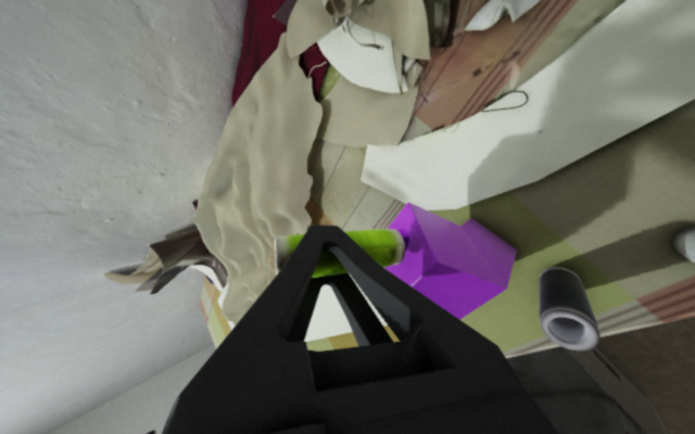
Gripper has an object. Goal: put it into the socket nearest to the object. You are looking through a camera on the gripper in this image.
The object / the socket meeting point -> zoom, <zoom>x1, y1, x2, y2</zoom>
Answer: <zoom>270, 90, 550, 370</zoom>
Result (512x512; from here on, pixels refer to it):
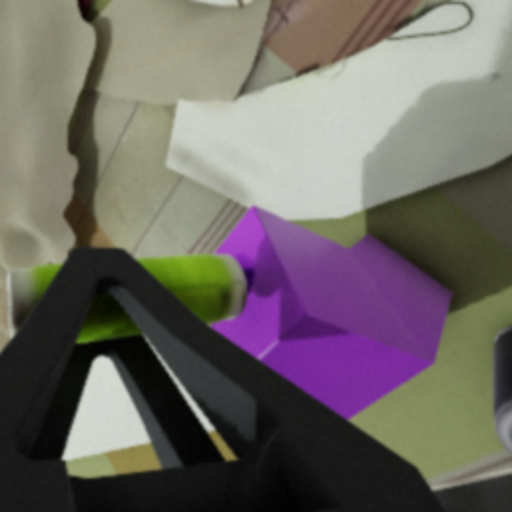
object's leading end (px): (228,286)
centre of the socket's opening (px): (234,282)
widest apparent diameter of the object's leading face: 66 px
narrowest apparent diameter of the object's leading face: 37 px
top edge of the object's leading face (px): (229,254)
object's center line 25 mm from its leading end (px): (156,293)
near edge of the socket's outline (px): (251,288)
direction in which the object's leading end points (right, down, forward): [0.93, -0.04, 0.37]
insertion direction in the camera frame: [0.89, 0.35, 0.28]
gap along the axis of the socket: 10.6 mm
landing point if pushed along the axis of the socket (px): (256,296)
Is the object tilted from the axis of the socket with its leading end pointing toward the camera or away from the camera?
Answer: away
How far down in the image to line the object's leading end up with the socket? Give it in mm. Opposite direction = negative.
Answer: -1.9
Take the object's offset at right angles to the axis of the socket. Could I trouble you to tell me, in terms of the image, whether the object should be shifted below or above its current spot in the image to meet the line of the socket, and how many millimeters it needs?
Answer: Above, 1.9 mm
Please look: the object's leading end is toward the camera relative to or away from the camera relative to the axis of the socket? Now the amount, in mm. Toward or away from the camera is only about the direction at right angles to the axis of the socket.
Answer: toward, 15.1 mm
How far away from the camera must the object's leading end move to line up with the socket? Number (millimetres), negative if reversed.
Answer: 15.1
